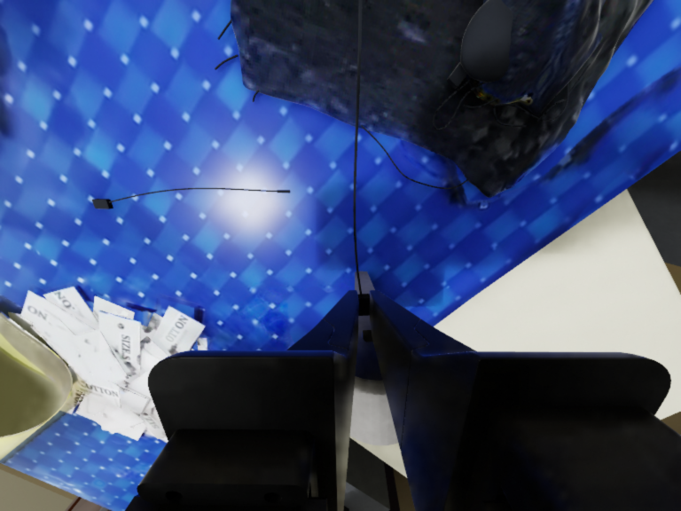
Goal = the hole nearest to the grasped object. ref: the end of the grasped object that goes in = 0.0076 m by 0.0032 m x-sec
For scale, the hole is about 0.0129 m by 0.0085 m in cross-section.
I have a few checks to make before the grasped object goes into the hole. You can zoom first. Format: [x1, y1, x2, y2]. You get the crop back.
[310, 240, 430, 360]
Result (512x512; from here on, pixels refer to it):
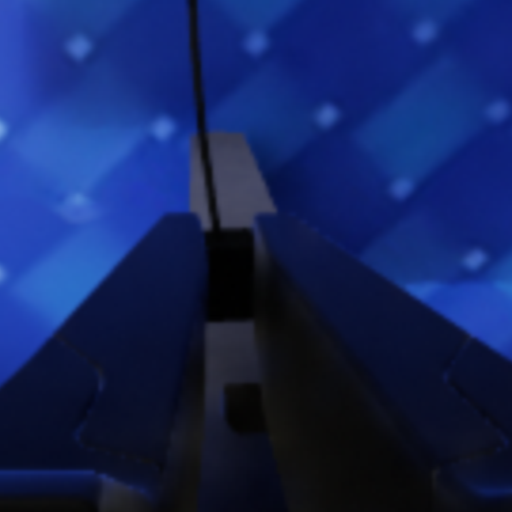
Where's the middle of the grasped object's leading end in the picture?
(224, 314)
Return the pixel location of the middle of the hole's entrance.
(273, 406)
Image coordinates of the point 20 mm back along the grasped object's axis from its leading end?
(230, 169)
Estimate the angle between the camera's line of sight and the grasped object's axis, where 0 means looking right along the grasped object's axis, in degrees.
47
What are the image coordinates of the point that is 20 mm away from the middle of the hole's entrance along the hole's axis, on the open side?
(271, 255)
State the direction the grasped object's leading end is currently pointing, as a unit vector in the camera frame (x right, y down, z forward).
[0.02, 0.88, 0.48]
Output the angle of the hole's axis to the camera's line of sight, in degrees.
50
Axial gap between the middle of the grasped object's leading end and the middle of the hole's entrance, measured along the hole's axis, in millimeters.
10.8 mm
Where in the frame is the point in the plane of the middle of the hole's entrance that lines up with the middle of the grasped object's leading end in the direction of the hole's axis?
(227, 391)
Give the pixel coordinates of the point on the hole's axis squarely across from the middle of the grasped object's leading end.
(272, 327)
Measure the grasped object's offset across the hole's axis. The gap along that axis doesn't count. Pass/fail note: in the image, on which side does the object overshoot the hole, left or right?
Left
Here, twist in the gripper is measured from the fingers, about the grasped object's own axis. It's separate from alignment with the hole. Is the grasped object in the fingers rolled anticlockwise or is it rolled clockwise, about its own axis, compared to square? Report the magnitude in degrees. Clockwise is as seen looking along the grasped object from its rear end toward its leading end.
3° anticlockwise
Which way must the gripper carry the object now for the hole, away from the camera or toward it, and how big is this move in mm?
Toward the camera, 2.5 mm.
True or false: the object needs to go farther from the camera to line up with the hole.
False
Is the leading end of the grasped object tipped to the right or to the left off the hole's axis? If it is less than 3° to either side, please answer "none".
Left
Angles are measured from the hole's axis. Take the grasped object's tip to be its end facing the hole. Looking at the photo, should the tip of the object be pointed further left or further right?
It should be pointed further right.
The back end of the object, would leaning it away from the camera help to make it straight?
Yes
